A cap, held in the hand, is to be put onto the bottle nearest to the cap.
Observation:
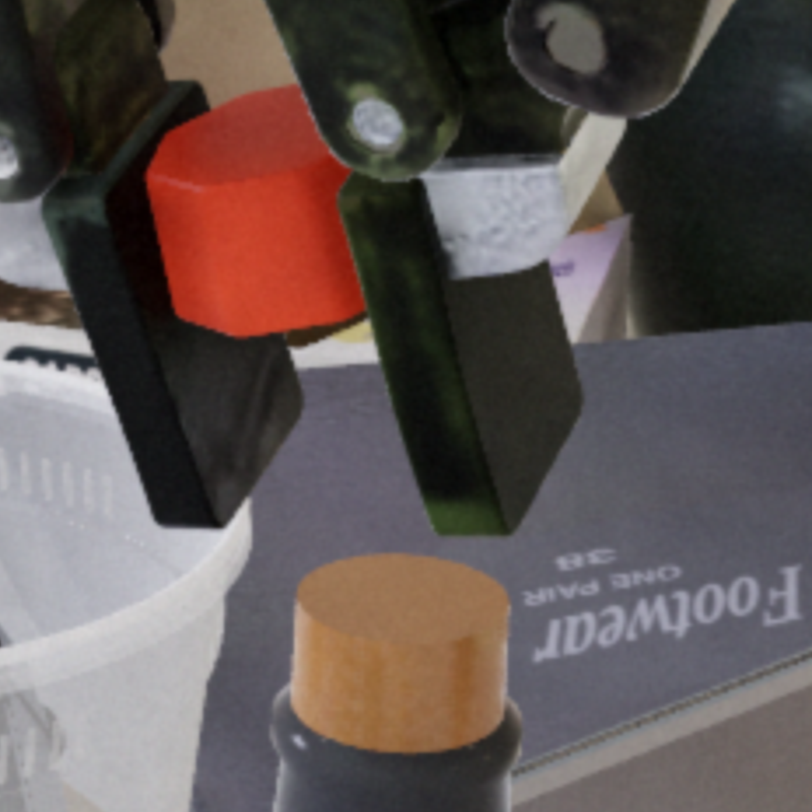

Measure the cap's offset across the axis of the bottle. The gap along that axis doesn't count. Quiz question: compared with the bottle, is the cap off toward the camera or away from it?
Toward it

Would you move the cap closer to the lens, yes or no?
No

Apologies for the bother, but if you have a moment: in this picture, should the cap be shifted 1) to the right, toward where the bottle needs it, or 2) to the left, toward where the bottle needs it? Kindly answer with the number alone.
1

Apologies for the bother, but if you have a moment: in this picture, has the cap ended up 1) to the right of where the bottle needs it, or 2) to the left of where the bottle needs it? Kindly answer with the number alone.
2

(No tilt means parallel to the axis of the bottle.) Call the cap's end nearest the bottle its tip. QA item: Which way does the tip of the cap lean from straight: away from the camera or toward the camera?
The tip leans 4° away from the camera.

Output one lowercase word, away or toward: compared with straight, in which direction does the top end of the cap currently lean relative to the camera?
toward

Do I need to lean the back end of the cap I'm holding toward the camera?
No.

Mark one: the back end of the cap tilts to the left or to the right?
left

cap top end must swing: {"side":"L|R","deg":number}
{"side":"R","deg":15}
